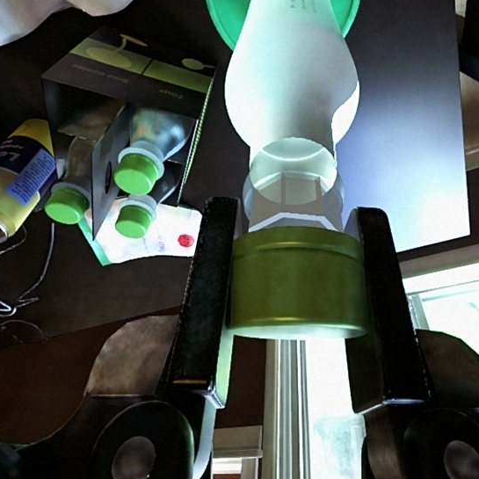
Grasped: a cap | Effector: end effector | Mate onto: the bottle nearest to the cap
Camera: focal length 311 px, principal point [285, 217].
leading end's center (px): [295, 252]
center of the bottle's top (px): [294, 245]
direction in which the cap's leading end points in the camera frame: [0.02, -0.90, 0.43]
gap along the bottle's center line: 3.9 mm
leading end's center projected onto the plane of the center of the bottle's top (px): [295, 237]
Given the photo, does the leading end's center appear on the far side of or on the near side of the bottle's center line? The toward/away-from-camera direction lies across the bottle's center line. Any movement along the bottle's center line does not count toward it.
near side
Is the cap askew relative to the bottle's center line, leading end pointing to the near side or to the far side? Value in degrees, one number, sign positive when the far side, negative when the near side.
-16.0
